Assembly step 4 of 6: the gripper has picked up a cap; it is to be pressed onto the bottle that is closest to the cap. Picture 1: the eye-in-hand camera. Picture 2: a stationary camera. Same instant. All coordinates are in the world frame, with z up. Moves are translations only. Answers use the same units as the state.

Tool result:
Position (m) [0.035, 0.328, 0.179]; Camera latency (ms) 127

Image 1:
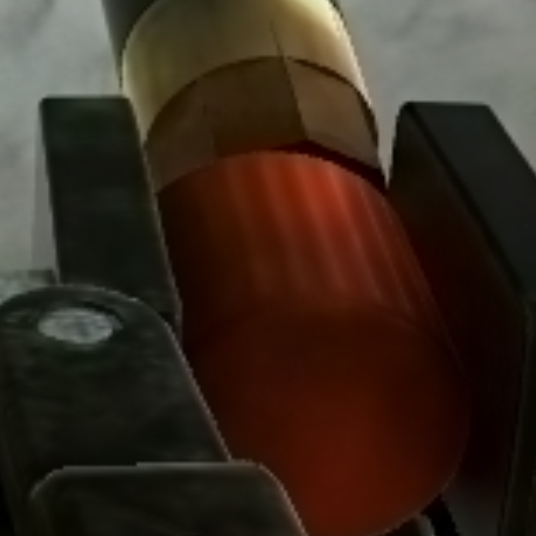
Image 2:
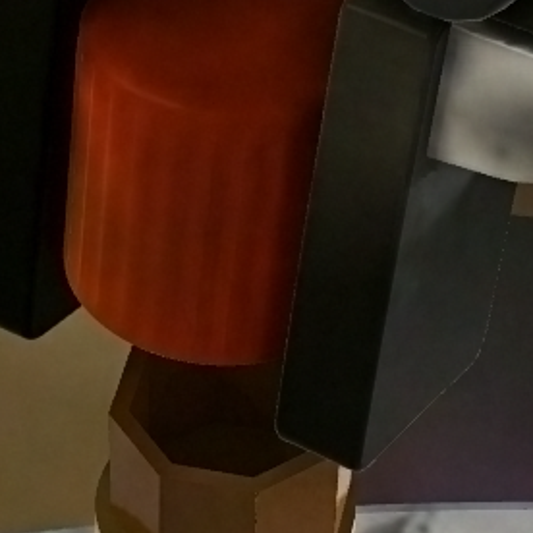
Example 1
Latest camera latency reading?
127 ms
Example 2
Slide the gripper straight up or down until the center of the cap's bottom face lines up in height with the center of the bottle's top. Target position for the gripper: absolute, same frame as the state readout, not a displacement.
[0.035, 0.328, 0.170]
